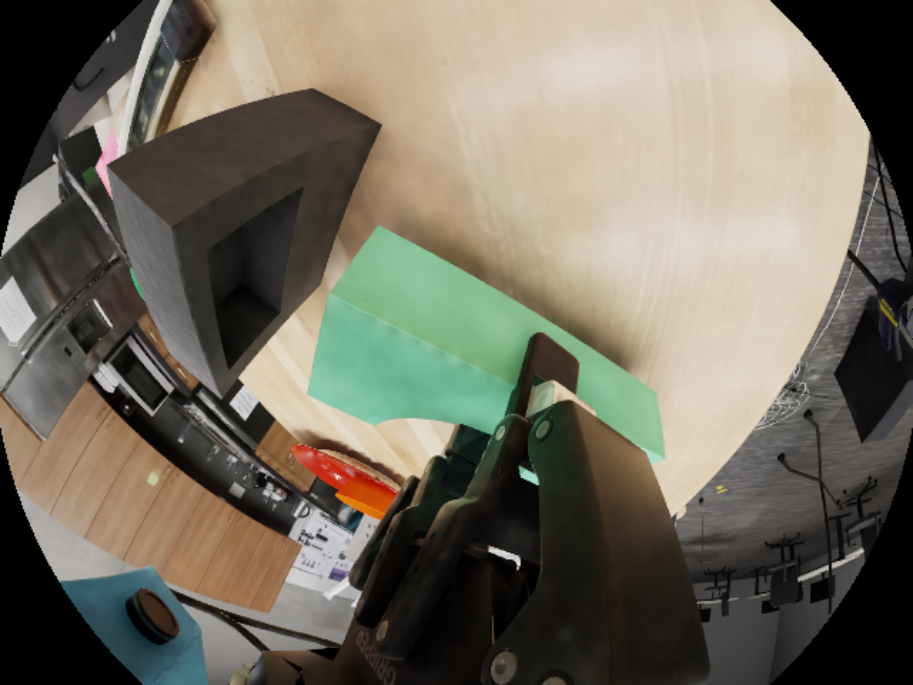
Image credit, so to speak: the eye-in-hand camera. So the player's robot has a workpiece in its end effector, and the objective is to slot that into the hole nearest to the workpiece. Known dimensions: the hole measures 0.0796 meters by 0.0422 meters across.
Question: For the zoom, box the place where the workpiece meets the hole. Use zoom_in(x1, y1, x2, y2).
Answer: zoom_in(140, 20, 600, 480)
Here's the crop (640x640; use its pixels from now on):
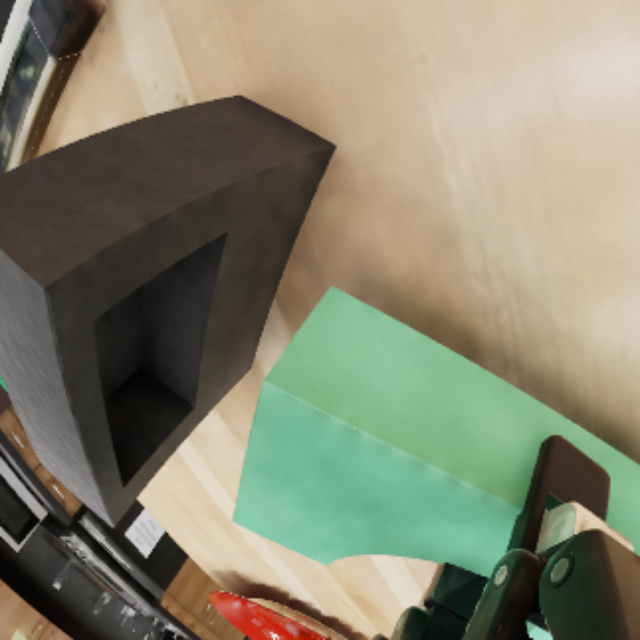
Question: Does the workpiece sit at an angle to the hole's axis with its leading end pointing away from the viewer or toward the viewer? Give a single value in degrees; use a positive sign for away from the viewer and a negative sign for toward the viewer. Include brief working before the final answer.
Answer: If it were straight, the workpiece would be seen about 81° from end-on
It's seen about 84° from end-on
Its rear end leans 84 - 81 = 3° away from the viewer, so its leading end points toward the viewer
=> -3
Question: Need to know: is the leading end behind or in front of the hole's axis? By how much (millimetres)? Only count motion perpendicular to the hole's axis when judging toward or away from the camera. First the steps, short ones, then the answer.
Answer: Leading end at (269, 419), hole at (159, 378)
Gap along the axis ≈ 33.1 mm
Pushed straight in, it lands at (182, 356)
Its miss has a component of 6.0 px away from the viewer
Scale that way ≈ 1.3 px/mm
Offset = 6.0 / 1.3 = 4.6 mm
=> Behind, 4.6 mm
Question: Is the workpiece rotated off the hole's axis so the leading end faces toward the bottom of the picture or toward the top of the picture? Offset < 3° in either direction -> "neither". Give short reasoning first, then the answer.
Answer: Leading end at (269, 419)
50 mm back along its center line: (423, 495)
If it were straight, that would be at (413, 516)
The difference has a component of 24.0 px toward the top of the picture
At about 3.39 px/mm, that's 24.0 / 3.39 = 7.1 mm
Its rear end leans asin(7.1 / 50) = 8° that way, so its leading end points toward the bottom of the picture
=> Down
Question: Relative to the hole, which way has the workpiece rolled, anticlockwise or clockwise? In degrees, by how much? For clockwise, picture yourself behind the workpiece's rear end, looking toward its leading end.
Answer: Clockwise, 1°
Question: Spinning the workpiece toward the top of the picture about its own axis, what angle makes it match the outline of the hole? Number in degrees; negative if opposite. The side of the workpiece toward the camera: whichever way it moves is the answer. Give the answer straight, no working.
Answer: -1
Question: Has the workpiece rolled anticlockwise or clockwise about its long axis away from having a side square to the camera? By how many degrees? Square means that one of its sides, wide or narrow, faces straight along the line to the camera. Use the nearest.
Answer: Clockwise, 34°
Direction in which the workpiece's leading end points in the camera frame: [-0.86, -0.44, -0.26]
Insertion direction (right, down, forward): [-0.81, -0.56, -0.20]
